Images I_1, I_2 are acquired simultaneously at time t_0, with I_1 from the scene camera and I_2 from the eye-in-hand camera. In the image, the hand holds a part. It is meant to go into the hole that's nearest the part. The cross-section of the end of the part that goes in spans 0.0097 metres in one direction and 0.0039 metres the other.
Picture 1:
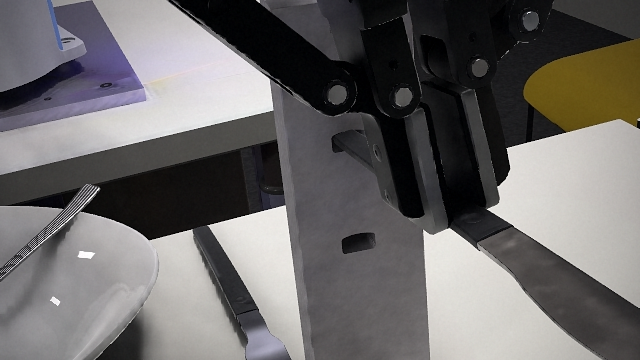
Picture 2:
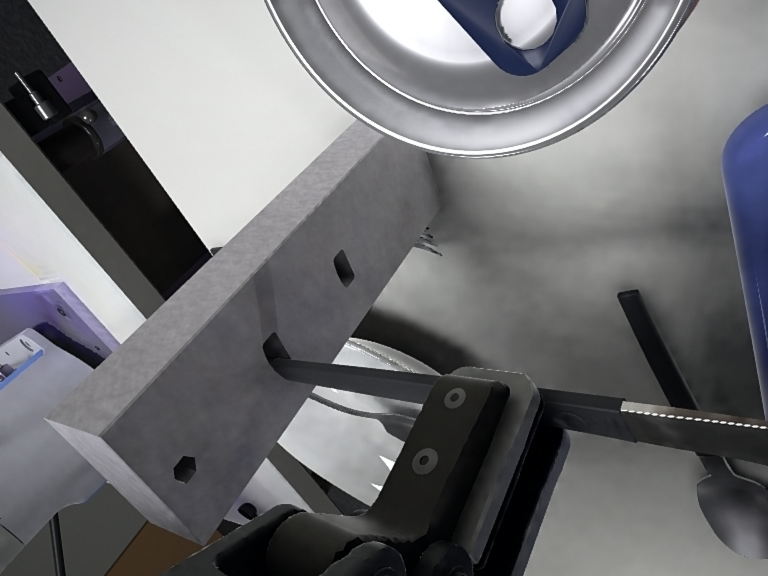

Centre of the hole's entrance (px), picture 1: (349, 140)
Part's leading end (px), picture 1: (342, 135)
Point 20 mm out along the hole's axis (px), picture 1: (363, 160)
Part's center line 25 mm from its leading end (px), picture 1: (368, 152)
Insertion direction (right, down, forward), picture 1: [-0.22, -0.41, 0.89]
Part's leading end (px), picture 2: (279, 369)
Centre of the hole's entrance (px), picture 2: (276, 354)
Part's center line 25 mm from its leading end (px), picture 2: (330, 377)
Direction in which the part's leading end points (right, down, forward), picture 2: [-0.74, 0.00, 0.68]
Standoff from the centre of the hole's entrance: 2.3 mm
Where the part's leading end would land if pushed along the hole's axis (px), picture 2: (274, 368)
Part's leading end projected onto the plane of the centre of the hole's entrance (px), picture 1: (341, 133)
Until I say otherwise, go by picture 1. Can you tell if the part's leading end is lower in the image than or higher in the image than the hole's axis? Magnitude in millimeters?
Higher, 3.2 mm
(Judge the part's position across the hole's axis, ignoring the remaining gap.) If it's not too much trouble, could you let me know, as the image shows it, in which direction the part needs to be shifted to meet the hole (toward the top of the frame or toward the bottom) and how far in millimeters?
Toward the bottom of the frame, 3.2 mm
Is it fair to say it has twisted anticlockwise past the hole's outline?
Yes
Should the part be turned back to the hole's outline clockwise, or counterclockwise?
clockwise
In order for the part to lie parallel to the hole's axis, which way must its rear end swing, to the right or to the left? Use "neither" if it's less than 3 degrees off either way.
Left
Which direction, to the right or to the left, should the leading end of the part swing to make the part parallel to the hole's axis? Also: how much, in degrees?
Right, 7 degrees
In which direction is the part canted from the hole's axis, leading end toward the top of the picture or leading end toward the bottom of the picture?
Down
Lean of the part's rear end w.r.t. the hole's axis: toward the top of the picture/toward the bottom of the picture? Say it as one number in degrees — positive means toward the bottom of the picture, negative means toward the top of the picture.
-6
